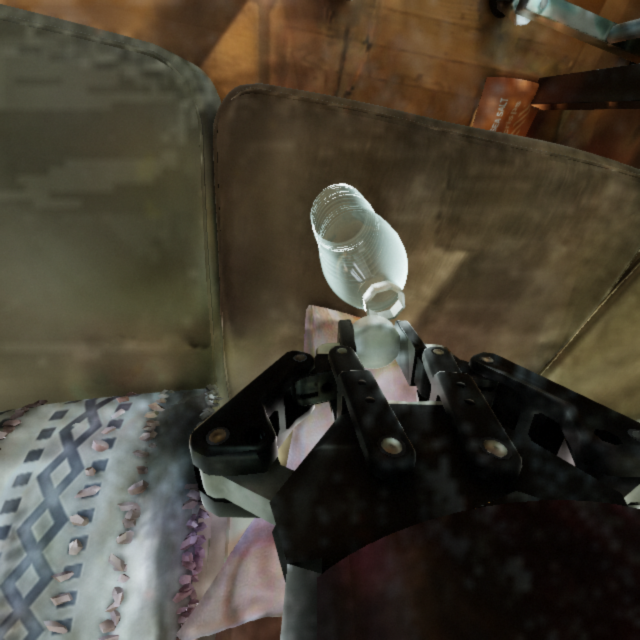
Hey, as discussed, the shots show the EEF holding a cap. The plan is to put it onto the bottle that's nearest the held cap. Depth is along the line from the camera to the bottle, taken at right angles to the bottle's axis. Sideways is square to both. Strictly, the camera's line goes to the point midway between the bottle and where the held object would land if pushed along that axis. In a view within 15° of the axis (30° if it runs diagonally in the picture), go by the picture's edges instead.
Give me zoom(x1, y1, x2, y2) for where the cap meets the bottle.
zoom(300, 270, 440, 410)
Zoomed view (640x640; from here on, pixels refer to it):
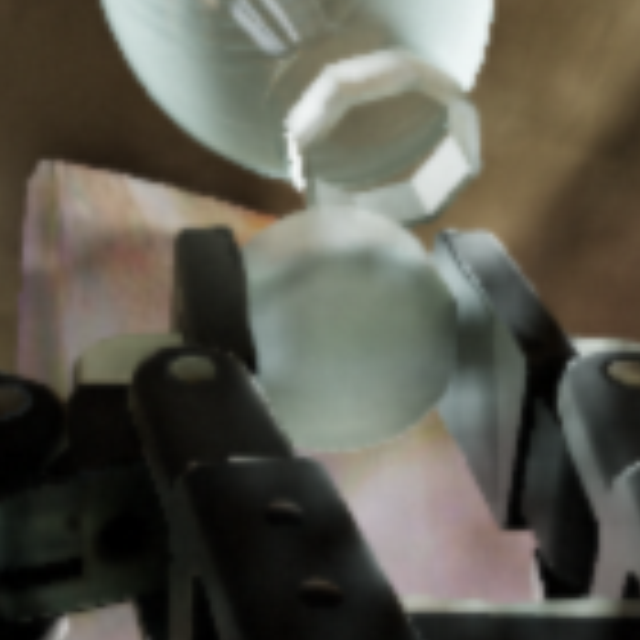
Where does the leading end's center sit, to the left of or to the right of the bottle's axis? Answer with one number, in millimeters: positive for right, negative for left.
-14.9
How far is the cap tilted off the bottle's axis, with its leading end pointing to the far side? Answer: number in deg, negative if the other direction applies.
15
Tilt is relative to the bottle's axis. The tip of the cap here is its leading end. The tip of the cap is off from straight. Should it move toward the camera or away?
toward
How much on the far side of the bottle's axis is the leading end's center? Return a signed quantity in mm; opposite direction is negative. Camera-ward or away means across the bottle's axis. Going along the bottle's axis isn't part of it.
11.7
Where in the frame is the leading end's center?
x=327, y=311
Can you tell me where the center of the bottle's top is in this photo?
x=391, y=162
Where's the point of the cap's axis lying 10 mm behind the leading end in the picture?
x=341, y=346
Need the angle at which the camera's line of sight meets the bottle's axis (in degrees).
38°
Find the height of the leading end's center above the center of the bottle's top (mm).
8.8 mm
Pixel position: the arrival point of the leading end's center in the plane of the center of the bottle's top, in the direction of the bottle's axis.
x=311, y=269
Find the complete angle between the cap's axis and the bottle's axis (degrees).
15°
